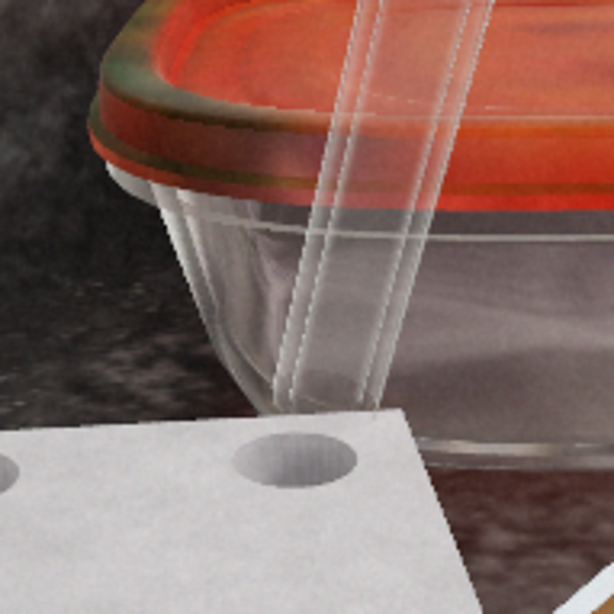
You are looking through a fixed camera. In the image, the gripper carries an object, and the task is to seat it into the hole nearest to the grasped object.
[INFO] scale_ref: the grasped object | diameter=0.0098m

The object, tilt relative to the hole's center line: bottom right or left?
Left

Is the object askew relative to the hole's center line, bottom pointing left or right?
Left

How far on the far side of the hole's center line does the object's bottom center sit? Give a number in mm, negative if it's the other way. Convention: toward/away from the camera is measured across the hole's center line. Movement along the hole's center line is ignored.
+6.1

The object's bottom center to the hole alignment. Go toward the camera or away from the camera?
Toward

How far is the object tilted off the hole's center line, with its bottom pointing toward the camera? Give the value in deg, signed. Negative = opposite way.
-12

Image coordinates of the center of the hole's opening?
[294, 459]

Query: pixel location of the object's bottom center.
[324, 401]

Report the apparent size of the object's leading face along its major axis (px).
107 px

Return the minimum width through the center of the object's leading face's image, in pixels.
61 px

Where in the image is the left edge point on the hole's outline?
[231, 459]

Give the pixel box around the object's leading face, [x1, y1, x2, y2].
[271, 369, 377, 434]

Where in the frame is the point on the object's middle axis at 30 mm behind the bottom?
[401, 97]

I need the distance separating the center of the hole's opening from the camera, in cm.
12.6 cm

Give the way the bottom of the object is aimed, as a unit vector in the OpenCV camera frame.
[-0.18, 0.77, 0.62]

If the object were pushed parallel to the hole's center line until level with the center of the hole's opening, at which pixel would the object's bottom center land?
[324, 429]

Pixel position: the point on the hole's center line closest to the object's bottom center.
[294, 429]
